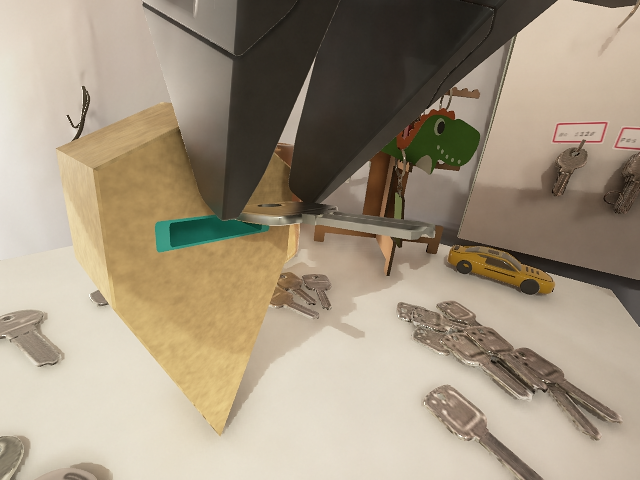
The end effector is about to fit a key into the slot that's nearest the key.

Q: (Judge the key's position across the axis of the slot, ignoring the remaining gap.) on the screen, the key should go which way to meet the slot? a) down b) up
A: a
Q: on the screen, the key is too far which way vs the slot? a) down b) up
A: b
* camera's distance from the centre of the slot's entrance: 8.2 cm
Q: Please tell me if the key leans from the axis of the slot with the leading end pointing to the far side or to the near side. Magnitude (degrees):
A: 5 degrees to the far side
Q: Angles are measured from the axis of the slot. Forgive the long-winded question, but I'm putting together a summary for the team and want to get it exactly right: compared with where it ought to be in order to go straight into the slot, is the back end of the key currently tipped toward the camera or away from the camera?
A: Toward
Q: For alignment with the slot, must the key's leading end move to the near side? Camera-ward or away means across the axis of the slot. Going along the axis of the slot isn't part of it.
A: yes
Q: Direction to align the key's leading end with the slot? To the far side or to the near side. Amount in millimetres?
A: 2.3 mm to the near side
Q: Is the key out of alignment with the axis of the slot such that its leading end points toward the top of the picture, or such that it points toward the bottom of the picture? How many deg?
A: 7 degrees down
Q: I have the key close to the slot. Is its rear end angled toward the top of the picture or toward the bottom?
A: Top
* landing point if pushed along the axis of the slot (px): [241, 201]
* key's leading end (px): [257, 207]
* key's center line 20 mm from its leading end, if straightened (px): [312, 228]
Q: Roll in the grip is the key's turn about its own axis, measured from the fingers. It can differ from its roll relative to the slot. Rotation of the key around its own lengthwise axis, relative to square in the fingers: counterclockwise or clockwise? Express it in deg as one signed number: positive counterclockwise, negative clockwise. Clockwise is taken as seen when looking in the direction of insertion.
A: -2
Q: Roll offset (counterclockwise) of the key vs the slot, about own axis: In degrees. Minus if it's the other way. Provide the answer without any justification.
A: 1
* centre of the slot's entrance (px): [222, 227]
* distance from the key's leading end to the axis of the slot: 9.0 mm
